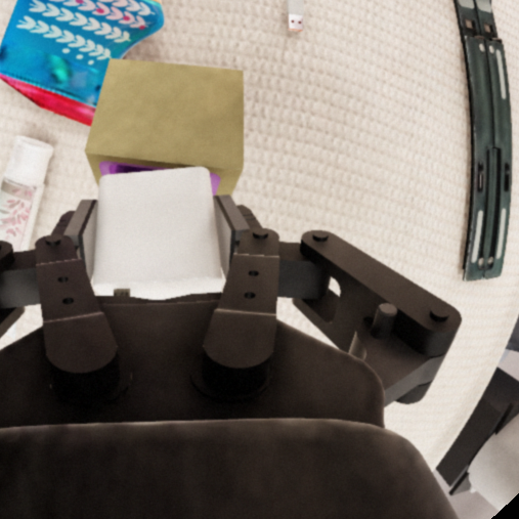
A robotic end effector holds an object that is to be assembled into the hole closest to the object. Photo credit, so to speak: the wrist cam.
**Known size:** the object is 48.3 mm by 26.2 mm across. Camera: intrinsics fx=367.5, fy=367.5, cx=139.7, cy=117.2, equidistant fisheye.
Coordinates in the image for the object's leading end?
[155, 186]
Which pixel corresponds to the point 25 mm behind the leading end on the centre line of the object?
[157, 236]
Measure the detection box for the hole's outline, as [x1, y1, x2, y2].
[107, 163, 211, 197]
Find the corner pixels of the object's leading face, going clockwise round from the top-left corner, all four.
[96, 174], [209, 164], [208, 195], [109, 203]
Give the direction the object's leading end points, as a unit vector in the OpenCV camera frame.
[0.00, -0.74, 0.68]
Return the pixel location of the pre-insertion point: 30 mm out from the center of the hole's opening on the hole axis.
[150, 237]
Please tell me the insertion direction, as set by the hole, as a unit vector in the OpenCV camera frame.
[0.16, -0.82, 0.55]
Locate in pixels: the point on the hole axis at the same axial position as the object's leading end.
[156, 201]
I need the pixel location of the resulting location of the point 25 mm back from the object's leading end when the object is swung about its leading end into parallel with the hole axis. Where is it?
[147, 238]
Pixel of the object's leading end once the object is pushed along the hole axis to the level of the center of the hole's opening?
[158, 165]
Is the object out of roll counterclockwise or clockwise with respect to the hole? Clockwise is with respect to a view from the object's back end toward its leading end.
Counterclockwise
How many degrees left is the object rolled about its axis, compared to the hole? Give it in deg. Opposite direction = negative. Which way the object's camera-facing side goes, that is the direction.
6
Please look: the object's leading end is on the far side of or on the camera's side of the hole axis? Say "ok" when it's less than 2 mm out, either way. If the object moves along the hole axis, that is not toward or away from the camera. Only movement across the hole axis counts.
Camera's side
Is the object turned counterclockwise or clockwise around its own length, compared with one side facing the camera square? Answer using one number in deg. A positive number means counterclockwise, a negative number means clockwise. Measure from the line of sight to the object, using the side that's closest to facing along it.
5
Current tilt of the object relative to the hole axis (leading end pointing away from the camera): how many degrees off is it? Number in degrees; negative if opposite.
9
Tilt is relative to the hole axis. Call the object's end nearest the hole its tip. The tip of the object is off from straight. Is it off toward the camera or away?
away
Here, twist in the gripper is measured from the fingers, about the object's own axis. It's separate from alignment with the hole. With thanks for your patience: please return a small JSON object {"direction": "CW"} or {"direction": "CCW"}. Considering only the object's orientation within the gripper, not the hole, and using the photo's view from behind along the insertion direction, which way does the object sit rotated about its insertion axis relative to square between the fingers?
{"direction": "CCW"}
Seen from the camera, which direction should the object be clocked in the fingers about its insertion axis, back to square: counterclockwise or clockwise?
clockwise
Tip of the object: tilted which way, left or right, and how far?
9° to the left
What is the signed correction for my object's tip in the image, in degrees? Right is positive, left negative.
9°
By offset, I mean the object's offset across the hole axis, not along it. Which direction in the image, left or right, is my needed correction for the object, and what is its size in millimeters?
Right, 1.3 mm
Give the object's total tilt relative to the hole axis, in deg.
13
